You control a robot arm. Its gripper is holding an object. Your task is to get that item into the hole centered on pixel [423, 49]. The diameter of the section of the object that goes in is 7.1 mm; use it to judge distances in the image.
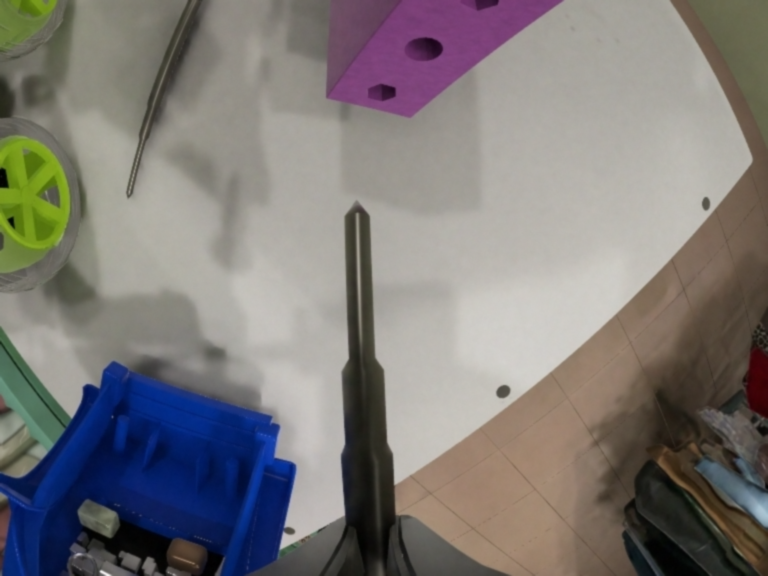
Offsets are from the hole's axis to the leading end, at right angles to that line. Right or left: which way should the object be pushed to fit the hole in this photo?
It should be pushed to the right.
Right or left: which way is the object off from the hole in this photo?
It's off to the left.
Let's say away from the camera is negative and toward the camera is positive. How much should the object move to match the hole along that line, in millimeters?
-5.4 mm
